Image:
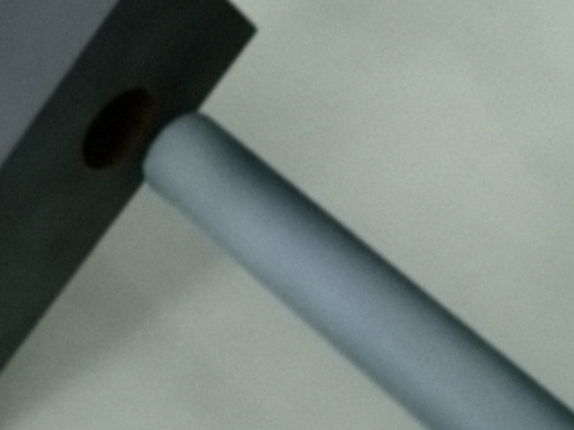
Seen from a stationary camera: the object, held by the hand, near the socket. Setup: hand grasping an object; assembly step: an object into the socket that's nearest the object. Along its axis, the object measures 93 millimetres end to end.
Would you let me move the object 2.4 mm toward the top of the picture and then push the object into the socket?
No. That move goes the wrong way. Shift the object 2.4 mm toward the bottom of the picture. Then guide it straight in.
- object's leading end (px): [172, 145]
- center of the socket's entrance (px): [118, 130]
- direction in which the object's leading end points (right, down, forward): [-0.63, -0.64, 0.43]
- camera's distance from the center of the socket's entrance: 12.4 cm
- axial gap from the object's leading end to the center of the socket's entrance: 6.2 mm
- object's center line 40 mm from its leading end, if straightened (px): [470, 388]
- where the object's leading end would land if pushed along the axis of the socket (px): [133, 113]
